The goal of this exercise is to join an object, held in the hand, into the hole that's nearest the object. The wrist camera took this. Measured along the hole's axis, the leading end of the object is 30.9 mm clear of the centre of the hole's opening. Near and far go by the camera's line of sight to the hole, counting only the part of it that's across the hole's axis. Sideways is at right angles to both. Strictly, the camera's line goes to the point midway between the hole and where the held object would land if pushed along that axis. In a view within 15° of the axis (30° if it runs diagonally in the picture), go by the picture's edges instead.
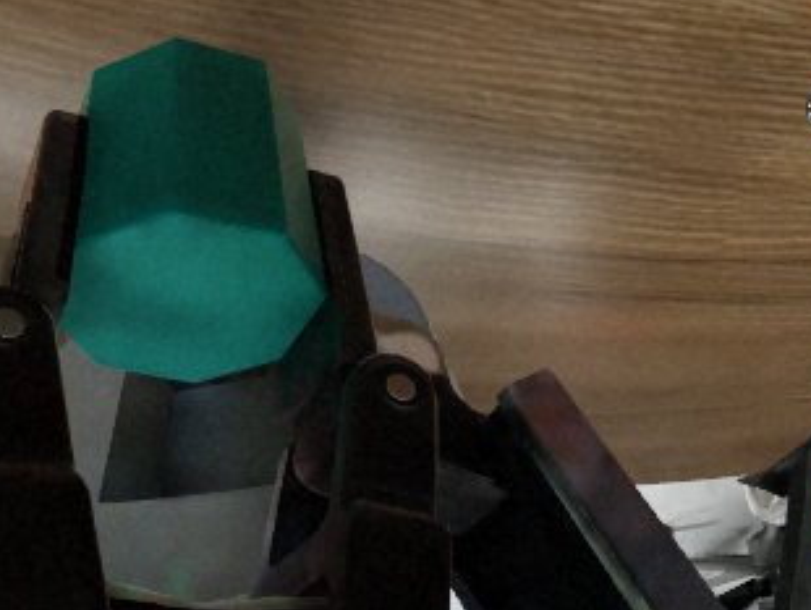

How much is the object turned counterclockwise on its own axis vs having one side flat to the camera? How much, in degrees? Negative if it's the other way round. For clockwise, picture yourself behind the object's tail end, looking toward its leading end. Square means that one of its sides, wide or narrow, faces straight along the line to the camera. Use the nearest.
-24
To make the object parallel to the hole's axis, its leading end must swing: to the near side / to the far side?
near side
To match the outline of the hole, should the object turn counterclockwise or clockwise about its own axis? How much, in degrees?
clockwise, 5°
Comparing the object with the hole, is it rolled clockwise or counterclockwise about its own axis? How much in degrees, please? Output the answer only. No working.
counterclockwise, 5°
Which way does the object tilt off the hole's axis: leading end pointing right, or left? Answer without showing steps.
right
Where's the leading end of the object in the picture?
(234, 276)
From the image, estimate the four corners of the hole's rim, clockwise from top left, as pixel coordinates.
(132, 338), (306, 300), (304, 479), (97, 503)
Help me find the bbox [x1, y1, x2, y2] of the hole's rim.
[97, 300, 306, 503]
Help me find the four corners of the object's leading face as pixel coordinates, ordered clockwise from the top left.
(185, 211), (274, 179), (295, 356), (184, 387)
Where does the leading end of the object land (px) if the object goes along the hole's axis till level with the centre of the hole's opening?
(297, 373)
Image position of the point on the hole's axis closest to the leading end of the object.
(134, 310)
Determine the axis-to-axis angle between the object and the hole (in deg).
5°
